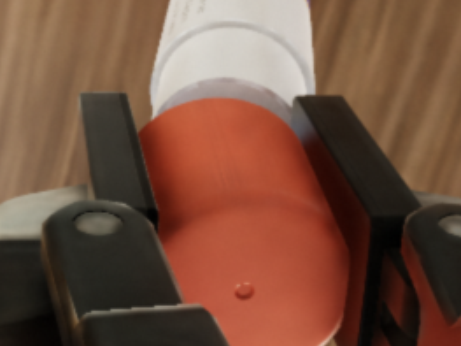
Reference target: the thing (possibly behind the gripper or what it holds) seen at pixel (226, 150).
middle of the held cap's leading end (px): (212, 183)
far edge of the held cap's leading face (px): (205, 264)
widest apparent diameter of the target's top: 162 px
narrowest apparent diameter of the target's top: 140 px
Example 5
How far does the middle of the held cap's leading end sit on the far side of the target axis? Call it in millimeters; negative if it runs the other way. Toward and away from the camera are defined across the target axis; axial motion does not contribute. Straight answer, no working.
1.1
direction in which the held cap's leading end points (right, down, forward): [0.02, -0.37, 0.93]
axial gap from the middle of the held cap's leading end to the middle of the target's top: 8.2 mm
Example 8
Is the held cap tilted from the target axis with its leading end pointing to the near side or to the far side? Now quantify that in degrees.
0°
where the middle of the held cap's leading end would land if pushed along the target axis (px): (215, 155)
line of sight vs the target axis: 27°
